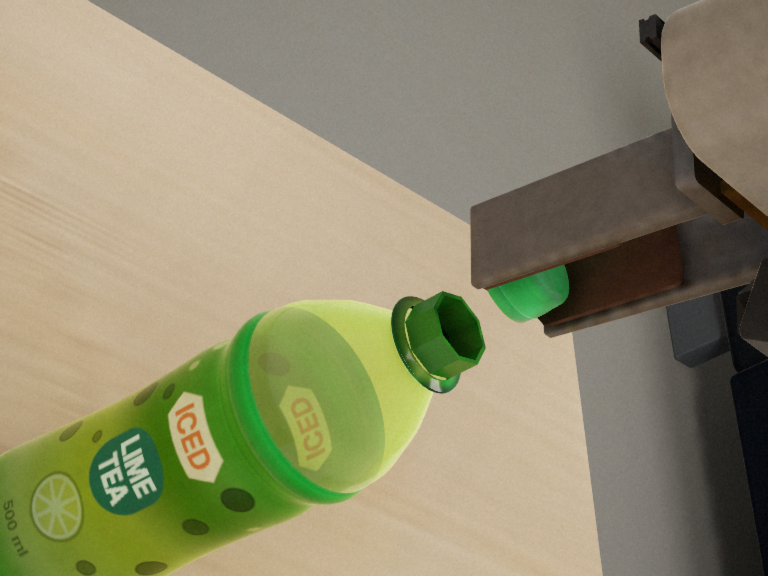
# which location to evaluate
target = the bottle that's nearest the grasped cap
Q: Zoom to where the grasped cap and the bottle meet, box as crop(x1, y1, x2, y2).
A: crop(370, 170, 600, 400)
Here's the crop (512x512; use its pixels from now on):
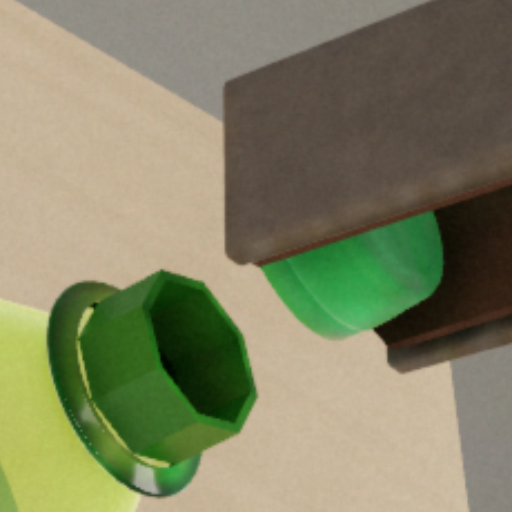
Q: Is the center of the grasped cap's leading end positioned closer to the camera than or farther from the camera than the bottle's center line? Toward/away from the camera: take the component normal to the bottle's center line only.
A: farther
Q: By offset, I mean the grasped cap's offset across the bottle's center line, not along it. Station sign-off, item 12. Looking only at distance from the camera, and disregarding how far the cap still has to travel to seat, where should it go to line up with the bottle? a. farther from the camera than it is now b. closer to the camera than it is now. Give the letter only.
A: b
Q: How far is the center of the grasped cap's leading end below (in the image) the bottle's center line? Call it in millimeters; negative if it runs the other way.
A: -7.1
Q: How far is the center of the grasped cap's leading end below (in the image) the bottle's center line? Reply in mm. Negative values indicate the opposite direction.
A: -7.1
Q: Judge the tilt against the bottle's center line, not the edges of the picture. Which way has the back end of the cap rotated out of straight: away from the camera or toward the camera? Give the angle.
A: Away from the camera, 7°
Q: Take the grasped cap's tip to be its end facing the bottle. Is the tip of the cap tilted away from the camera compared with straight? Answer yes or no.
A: no
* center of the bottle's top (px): [200, 350]
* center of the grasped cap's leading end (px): [295, 244]
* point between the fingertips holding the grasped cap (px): [316, 228]
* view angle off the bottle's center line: 59°
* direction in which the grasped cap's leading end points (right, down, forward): [-0.80, 0.43, 0.42]
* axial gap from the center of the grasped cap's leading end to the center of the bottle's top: 18.0 mm
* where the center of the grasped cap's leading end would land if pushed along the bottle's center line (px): [193, 296]
